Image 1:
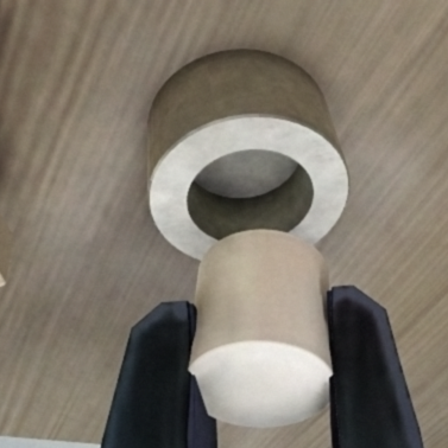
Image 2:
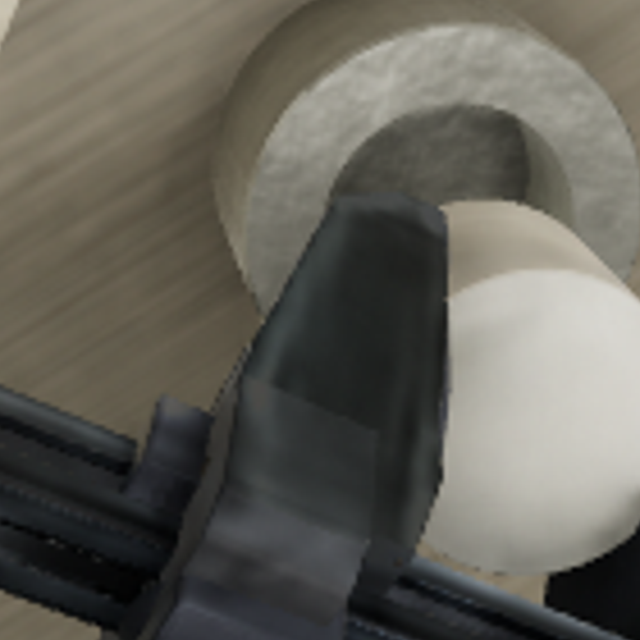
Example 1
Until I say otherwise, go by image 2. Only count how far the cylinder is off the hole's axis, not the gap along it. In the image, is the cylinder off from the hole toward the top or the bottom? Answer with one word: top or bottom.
bottom
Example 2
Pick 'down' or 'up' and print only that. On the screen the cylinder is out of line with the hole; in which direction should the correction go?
up
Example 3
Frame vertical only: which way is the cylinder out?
Toward the bottom
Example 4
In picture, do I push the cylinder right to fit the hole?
Yes
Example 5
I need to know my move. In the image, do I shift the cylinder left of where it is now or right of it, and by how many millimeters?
Right of it, 2 mm
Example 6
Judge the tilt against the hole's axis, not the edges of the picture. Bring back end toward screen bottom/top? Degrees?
Toward screen bottom, 7°
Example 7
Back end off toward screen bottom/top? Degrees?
Toward screen top, 7°
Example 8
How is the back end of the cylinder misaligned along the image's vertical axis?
Tilted up
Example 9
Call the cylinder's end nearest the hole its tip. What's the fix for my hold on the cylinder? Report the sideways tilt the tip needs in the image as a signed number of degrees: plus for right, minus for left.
-6°
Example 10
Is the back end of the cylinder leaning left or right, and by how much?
Left, 6°
